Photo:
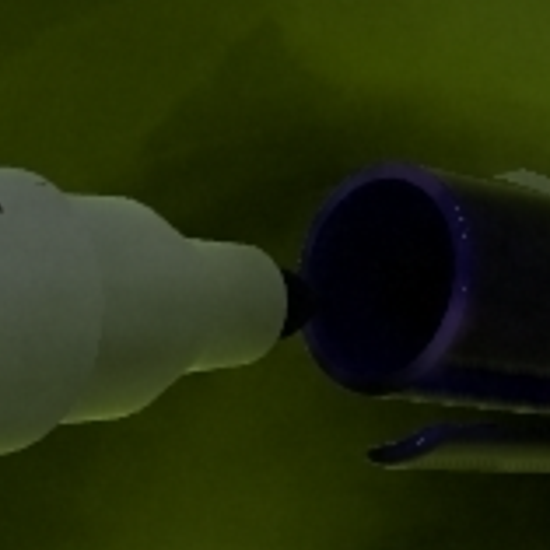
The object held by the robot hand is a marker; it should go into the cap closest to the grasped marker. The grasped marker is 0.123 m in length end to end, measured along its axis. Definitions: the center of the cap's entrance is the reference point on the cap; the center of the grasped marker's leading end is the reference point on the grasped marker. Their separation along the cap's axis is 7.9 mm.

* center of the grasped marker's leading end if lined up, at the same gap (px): [296, 262]
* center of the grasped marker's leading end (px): [313, 302]
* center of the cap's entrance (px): [378, 276]
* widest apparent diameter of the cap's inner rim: 202 px
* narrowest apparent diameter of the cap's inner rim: 146 px

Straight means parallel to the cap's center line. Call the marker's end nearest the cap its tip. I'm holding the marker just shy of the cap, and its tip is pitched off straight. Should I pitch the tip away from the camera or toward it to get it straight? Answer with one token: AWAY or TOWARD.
TOWARD

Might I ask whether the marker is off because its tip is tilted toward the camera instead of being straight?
No
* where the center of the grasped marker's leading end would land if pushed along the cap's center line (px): [395, 315]

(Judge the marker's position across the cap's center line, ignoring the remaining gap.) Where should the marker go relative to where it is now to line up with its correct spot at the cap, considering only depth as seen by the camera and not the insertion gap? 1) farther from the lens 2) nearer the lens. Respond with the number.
1

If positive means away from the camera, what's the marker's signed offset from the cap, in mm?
-2 mm

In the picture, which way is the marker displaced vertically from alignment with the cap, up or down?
Down

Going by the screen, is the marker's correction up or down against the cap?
The correction is up on the screen.
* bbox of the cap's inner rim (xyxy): [305, 178, 454, 377]
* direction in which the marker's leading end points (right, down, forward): [0.48, 0.16, 0.86]
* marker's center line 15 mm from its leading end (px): [159, 305]

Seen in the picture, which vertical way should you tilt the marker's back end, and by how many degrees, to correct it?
Up, 6°

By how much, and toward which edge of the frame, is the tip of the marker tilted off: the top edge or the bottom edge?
6° toward the top edge
